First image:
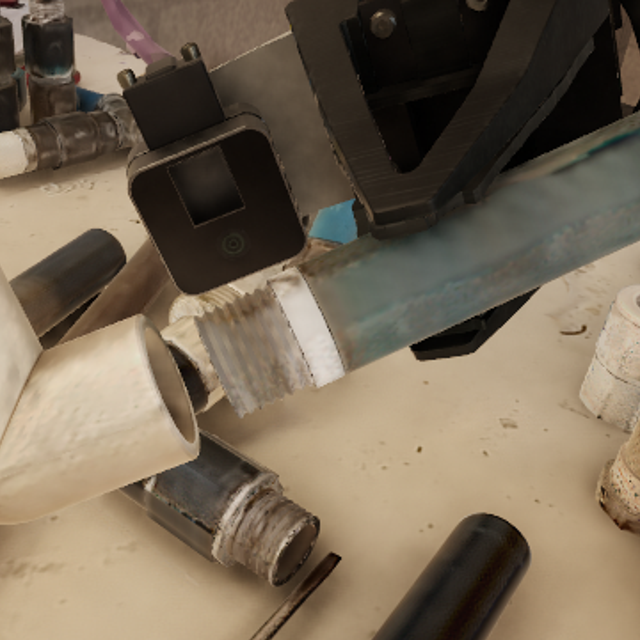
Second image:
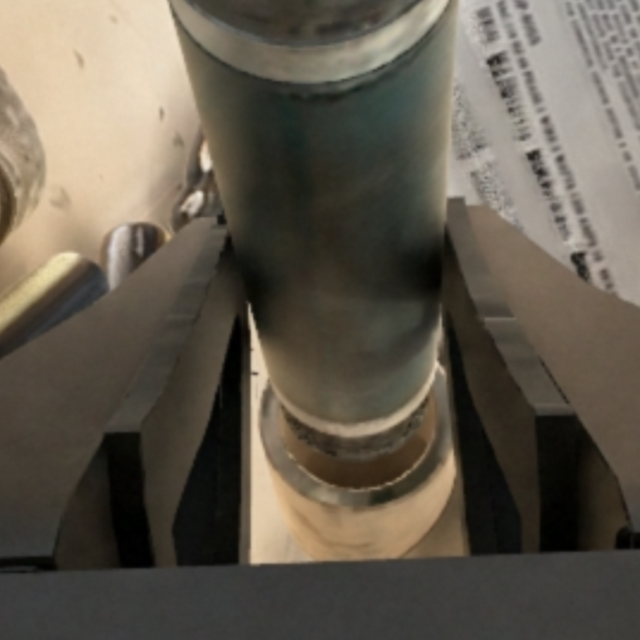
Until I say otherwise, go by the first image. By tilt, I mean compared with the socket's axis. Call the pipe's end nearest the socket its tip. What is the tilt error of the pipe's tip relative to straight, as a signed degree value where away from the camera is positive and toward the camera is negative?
-4°
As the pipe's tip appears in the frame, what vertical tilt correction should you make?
Tip tilted up
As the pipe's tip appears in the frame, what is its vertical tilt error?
Tip tilted down
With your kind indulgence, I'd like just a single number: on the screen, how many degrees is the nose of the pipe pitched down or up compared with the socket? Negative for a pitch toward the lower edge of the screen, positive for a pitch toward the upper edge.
-3°
